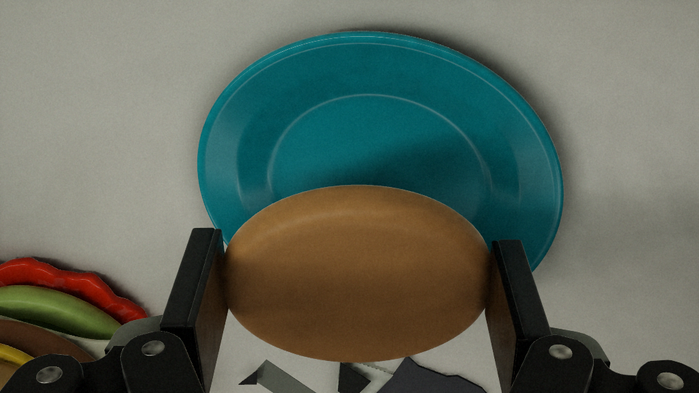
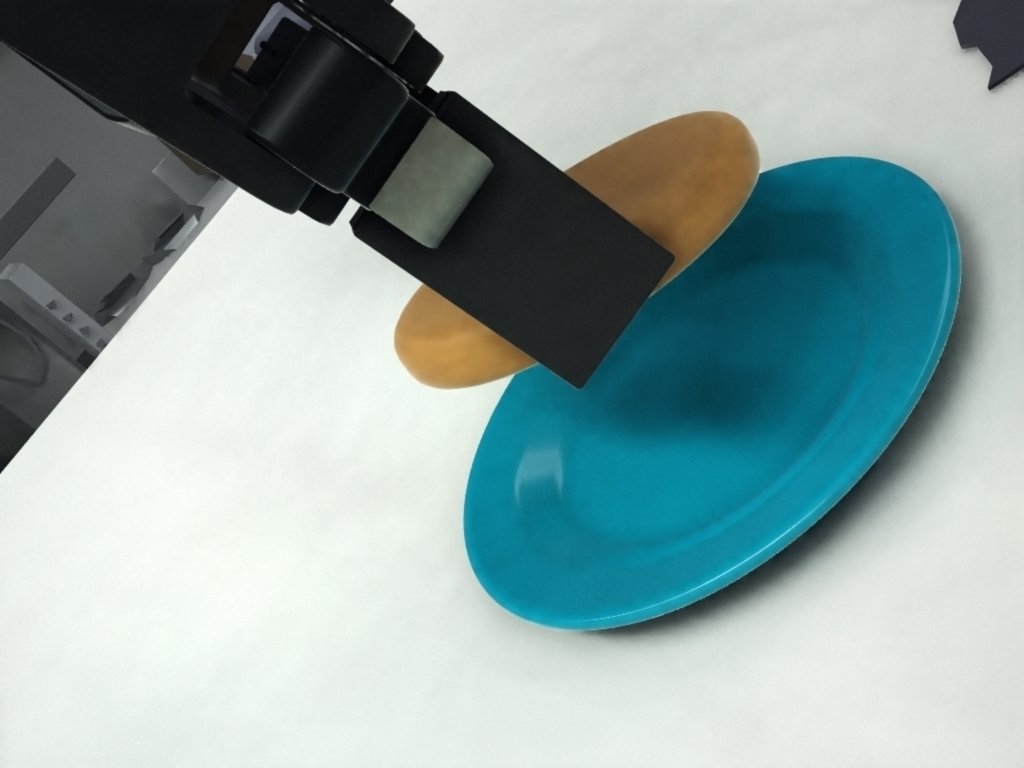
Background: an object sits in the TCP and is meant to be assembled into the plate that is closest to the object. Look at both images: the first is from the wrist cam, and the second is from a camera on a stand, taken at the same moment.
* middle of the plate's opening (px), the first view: (372, 200)
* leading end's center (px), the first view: (356, 266)
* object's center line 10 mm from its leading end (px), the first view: (357, 300)
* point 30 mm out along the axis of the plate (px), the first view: (356, 277)
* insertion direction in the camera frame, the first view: [0.16, -0.62, 0.77]
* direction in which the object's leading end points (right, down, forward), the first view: [0.00, -0.76, 0.66]
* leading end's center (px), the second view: (587, 271)
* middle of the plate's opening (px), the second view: (682, 371)
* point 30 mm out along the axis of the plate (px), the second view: (572, 255)
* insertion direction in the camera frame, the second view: [0.65, 0.62, 0.44]
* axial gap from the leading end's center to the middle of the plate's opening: 26 mm
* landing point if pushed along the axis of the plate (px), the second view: (683, 372)
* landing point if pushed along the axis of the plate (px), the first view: (371, 200)
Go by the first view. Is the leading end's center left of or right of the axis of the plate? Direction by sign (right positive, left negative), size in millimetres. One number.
0
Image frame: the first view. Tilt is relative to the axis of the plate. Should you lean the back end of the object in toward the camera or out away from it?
toward
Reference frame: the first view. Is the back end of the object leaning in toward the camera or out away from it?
away
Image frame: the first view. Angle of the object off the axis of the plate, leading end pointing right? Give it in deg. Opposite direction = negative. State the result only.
-10.4
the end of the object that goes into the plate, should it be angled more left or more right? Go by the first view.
right
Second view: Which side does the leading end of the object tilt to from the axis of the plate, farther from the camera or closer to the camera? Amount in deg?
closer, 9.6°
